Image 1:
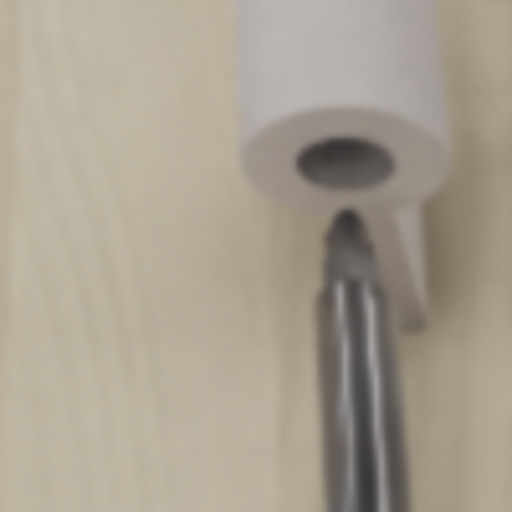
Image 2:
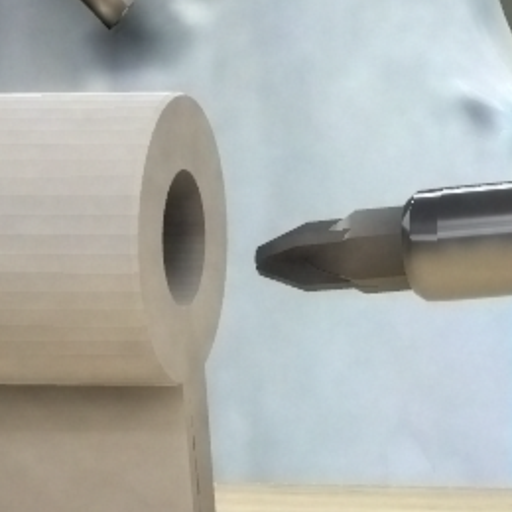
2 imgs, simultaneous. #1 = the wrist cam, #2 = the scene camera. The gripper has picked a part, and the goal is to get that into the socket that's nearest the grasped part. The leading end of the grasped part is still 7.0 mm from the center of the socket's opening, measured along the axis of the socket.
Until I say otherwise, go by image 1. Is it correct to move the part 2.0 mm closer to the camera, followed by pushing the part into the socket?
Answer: Not yet. Swing the part's tail end 5° farther from the camera, pivoting on its leading end. Then make that move, and push it straight in.
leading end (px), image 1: [346, 214]
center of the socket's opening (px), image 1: [345, 164]
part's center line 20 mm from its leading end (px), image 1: [356, 333]
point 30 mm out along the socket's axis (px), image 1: [355, 352]
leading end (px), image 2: [258, 261]
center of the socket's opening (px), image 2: [184, 238]
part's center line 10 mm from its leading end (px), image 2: [366, 251]
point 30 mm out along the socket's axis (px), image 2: [509, 238]
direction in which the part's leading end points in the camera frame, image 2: [-0.96, 0.09, 0.25]
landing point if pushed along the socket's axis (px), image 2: [184, 261]
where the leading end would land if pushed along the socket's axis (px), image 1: [344, 173]

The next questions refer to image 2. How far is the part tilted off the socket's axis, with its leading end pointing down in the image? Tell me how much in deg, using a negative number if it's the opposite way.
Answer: 5

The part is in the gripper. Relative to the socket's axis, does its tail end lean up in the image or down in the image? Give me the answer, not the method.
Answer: up
